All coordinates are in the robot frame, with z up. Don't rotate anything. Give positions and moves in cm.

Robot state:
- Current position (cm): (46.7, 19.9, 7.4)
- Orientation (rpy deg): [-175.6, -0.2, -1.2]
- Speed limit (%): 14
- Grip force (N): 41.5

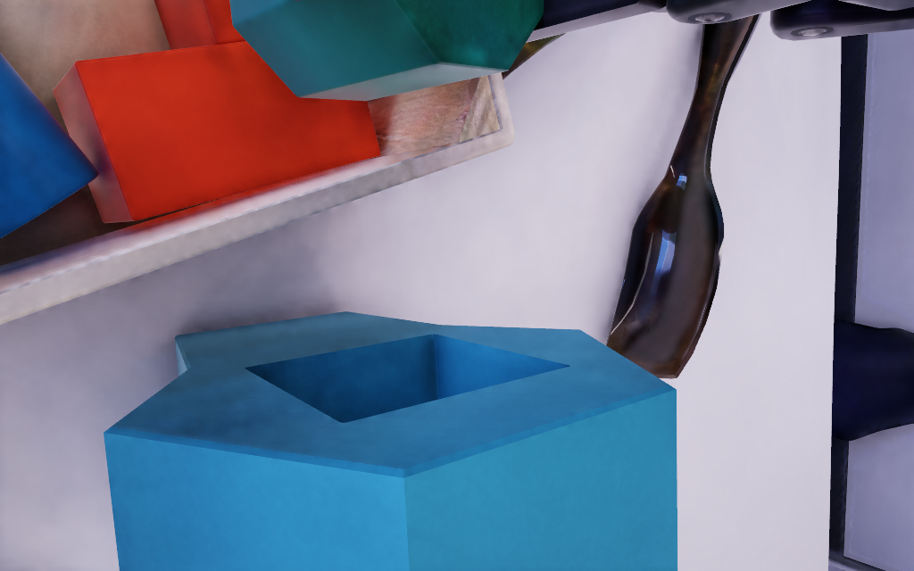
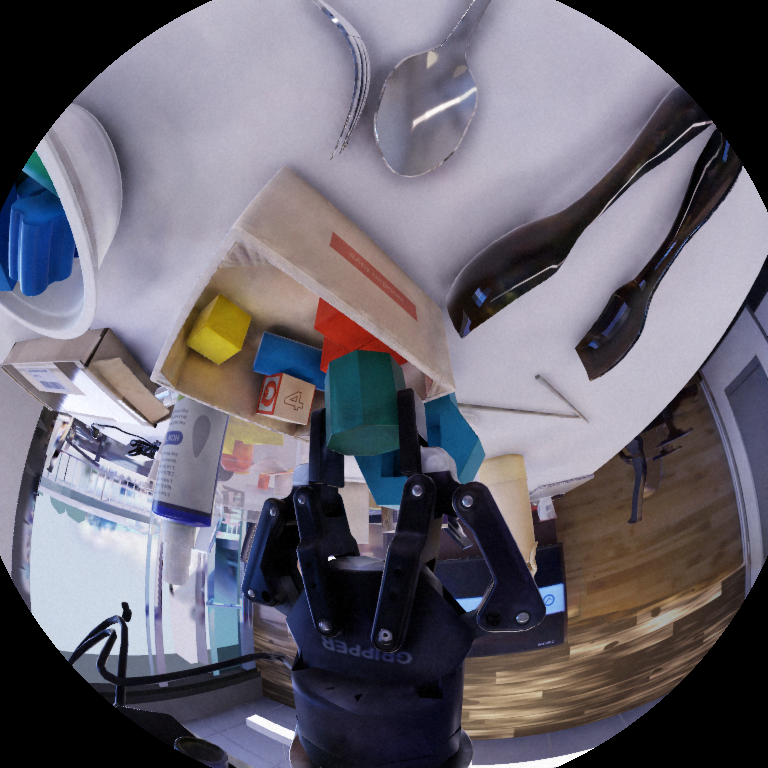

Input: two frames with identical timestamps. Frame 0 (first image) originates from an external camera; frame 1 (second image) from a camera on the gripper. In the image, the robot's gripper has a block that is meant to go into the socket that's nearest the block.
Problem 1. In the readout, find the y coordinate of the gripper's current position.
19.9
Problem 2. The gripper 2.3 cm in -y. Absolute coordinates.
(46.7, 17.6, 7.4)
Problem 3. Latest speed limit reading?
14%
